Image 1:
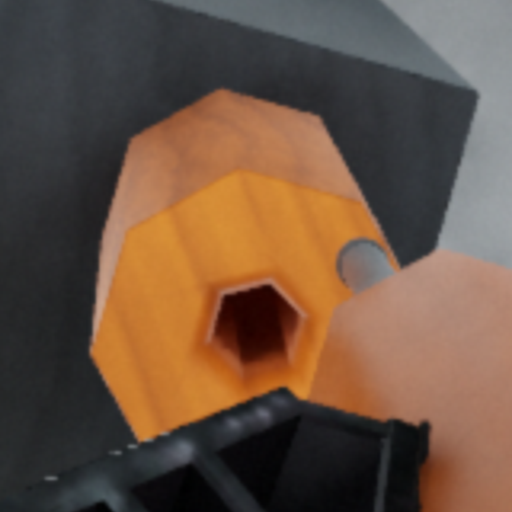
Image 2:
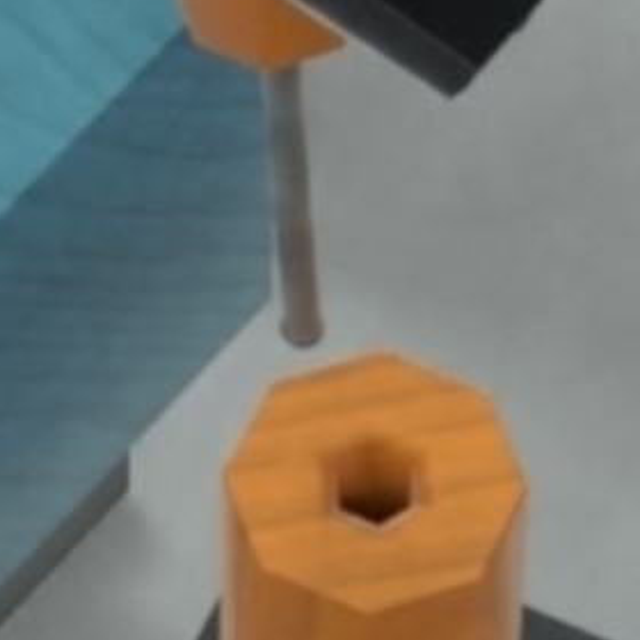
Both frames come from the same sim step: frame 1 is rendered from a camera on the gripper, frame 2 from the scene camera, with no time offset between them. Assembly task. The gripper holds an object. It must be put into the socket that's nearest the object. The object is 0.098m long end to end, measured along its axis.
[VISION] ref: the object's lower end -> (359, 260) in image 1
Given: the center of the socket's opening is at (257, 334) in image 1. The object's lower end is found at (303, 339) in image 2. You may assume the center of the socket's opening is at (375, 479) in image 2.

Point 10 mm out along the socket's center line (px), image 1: (264, 368)
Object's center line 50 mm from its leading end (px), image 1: (460, 413)
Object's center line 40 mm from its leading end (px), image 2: (280, 52)
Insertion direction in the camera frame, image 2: [-0.03, 0.48, 0.88]
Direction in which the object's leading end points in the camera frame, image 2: [0.02, 0.49, 0.87]
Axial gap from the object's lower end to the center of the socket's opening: 8.4 mm
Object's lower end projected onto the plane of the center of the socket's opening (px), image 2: (302, 394)
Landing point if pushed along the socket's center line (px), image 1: (349, 237)
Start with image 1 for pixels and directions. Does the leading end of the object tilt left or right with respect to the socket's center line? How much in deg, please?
0 degrees
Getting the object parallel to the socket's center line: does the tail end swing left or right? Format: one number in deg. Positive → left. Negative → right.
0
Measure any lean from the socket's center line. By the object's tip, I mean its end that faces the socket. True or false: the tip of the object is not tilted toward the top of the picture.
True
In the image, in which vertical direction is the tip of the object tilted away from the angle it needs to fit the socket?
Down
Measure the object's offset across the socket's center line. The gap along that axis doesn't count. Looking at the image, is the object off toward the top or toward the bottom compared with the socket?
It's off toward the top of the image.
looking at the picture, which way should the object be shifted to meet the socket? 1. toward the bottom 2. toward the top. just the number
1
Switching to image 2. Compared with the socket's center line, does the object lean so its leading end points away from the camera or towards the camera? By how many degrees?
Towards, 1 degree
